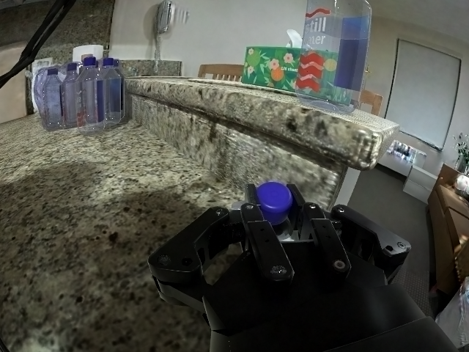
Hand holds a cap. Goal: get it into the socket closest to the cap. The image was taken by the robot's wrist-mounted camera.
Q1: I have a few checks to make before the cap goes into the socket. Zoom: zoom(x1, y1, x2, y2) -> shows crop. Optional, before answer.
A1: zoom(220, 170, 320, 270)
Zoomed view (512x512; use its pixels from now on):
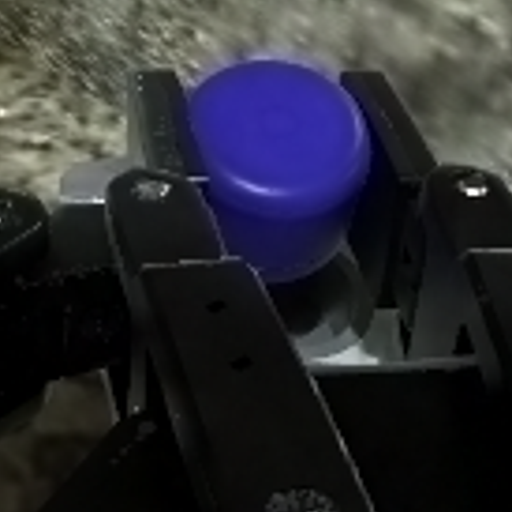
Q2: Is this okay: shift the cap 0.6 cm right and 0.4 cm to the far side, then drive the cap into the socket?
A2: Not yet. Tilt the cap's top 19° to the far side, pivoting on its leading end. Then make that move, and slide it straight in.
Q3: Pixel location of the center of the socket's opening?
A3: (271, 286)
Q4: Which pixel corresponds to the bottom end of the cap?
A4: (259, 205)
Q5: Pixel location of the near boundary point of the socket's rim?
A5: (256, 343)
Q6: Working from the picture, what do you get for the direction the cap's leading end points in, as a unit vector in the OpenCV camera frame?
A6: [0.00, 0.70, 0.71]
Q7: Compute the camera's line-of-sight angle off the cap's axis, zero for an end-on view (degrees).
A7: 36
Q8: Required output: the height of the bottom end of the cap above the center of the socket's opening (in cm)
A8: 1.8
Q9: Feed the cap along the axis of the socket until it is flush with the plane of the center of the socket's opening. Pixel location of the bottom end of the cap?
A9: (236, 290)
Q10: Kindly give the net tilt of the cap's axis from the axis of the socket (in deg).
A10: 19
